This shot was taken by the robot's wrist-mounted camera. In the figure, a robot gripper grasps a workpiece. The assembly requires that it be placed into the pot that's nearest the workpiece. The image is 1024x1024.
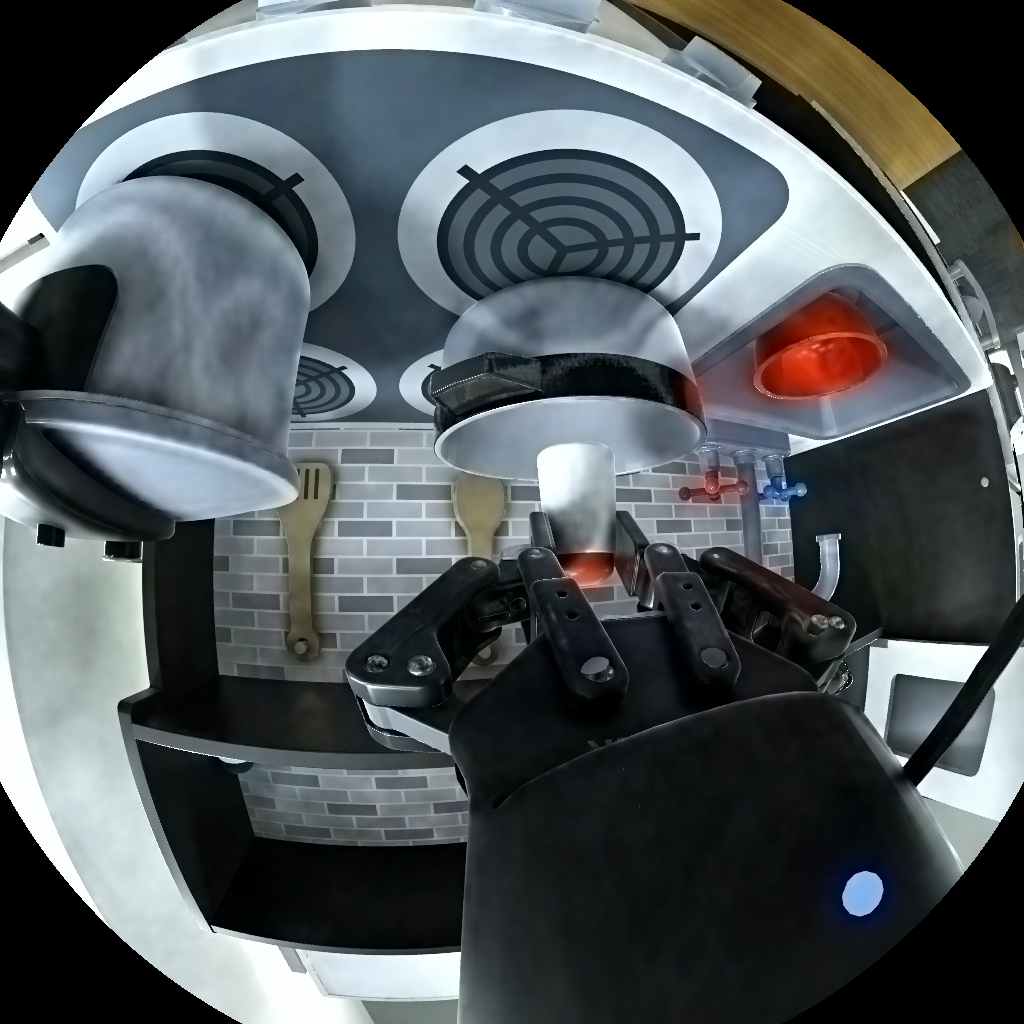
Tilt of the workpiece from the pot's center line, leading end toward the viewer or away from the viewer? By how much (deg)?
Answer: 4 degrees away

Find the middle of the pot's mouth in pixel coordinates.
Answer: [571, 452]

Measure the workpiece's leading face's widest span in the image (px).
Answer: 76

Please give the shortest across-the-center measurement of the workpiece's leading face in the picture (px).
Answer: 26

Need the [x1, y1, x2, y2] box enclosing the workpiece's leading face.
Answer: [537, 439, 613, 465]

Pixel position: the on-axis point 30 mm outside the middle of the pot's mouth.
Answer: [575, 517]

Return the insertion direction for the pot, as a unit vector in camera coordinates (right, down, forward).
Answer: [-0.03, -0.99, 0.14]

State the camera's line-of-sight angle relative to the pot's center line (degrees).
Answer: 74

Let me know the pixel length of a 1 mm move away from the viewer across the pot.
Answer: 0.6

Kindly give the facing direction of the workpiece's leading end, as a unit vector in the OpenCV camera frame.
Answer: [-0.02, -0.98, 0.21]

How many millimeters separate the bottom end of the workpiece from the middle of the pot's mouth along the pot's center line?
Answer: 2.2 mm

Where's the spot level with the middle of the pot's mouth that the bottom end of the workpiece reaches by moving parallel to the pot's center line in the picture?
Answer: [575, 448]

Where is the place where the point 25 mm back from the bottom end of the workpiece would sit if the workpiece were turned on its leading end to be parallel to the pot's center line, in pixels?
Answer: [578, 509]
